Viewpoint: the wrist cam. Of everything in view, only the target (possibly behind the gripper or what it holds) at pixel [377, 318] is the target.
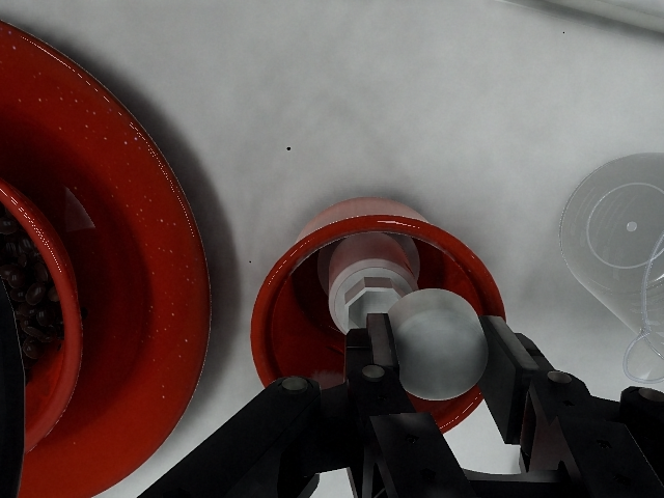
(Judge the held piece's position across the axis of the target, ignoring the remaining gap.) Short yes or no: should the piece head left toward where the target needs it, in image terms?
Yes
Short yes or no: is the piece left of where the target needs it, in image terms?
No
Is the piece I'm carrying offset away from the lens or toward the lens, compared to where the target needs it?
It's offset toward the lens.
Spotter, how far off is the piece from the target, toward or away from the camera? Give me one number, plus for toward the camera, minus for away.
+2 mm
